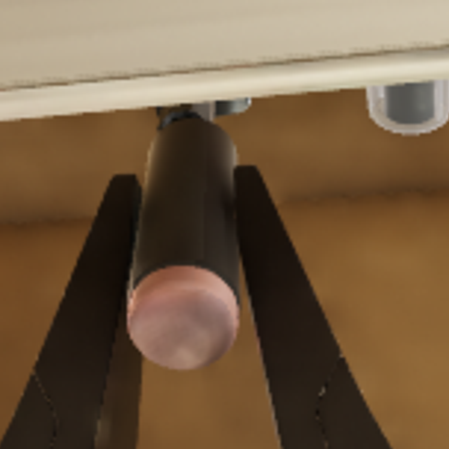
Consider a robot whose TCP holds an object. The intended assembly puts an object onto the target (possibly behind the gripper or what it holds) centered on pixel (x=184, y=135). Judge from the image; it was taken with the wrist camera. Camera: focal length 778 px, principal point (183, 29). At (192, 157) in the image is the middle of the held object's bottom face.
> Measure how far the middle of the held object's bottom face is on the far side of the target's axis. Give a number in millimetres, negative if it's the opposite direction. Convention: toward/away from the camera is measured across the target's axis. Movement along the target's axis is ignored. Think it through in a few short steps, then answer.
Leading end at (192, 157), target at (184, 135)
Gap along the axis ≈ 25.1 mm
Pushed straight on, it lands at (197, 103)
Its miss has a component of 33.2 px closer to the camera
Scale that way ≈ 4.0 px/mm
Offset = 33.2 / 4.0 = 8.3 mm
Answer: -8.3
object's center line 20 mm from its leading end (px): (189, 216)
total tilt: 1°
